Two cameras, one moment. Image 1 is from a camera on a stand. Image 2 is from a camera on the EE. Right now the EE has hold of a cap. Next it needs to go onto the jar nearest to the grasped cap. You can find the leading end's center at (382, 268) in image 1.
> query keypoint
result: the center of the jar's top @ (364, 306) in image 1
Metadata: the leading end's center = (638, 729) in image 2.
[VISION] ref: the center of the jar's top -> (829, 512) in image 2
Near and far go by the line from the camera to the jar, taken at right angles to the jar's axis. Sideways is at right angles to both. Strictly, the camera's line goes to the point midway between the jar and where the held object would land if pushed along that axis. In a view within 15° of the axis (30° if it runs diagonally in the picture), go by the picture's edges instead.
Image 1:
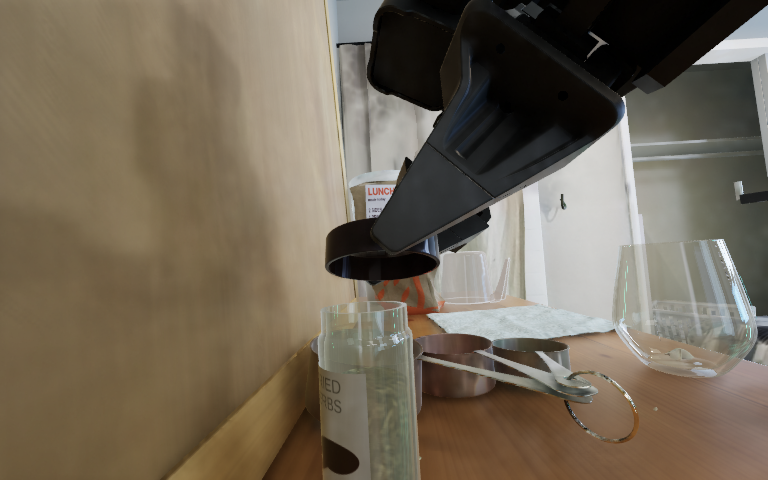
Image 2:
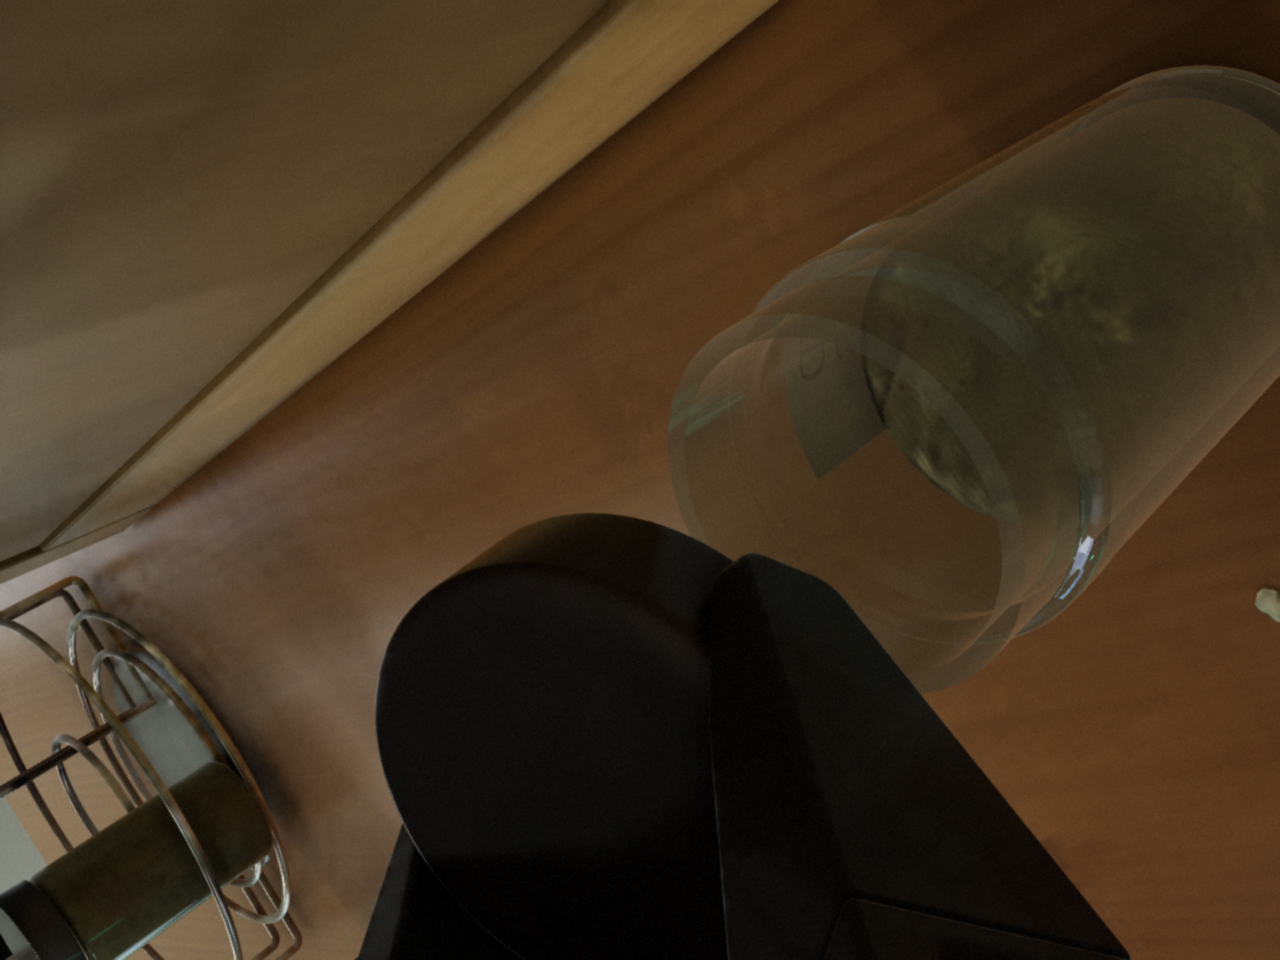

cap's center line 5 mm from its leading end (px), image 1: (382, 255)
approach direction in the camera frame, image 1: [0.06, 1.00, -0.07]
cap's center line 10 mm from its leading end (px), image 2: (585, 787)
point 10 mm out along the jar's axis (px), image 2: (763, 565)
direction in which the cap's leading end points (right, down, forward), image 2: [0.46, -0.35, 0.82]
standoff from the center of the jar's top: 16.8 mm
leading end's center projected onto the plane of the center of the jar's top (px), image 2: (746, 639)
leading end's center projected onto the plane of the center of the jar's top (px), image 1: (385, 312)
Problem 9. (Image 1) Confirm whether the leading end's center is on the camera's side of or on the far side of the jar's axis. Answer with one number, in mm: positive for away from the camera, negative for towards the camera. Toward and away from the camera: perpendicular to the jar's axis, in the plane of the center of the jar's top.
-19.6
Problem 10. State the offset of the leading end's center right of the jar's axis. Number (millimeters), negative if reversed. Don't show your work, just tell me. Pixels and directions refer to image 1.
8.5
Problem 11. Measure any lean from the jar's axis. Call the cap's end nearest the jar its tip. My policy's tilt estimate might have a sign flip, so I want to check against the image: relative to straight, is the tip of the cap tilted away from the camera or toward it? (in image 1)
The tip is tilted toward the camera.
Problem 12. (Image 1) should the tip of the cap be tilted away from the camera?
yes
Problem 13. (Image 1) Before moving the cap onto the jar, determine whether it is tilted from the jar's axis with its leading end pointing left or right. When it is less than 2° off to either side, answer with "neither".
neither
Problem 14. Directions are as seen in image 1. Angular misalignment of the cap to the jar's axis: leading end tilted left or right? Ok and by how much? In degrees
left, 1°
